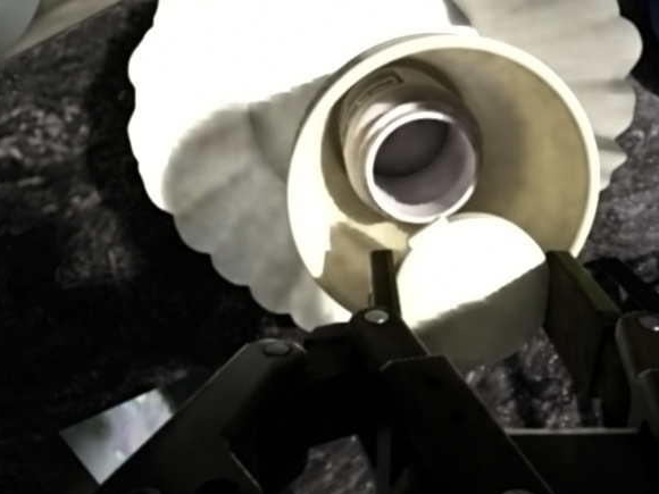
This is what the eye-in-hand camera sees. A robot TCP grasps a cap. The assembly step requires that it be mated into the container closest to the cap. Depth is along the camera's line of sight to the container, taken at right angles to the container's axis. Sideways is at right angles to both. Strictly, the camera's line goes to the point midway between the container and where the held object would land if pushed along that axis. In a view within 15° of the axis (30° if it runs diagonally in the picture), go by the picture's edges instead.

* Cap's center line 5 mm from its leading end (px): x=470, y=293
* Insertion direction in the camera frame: [-0.05, -0.36, 0.93]

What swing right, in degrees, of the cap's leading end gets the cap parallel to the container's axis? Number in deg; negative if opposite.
0

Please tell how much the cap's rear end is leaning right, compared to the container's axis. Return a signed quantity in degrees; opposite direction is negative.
0
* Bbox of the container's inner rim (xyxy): [298, 48, 588, 329]
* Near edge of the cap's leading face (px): x=431, y=222

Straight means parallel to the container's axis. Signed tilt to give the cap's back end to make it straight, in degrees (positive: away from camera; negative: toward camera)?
+3°

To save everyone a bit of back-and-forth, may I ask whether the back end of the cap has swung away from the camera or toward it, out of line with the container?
Toward
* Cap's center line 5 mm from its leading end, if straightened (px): x=471, y=294
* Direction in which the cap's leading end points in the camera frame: [-0.02, -0.32, 0.95]
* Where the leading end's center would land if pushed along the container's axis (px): x=464, y=281

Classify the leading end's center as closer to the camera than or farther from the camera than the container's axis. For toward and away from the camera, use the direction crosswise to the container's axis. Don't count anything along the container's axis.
Farther
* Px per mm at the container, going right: 3.7
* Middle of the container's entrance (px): x=445, y=200
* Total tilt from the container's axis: 3 degrees
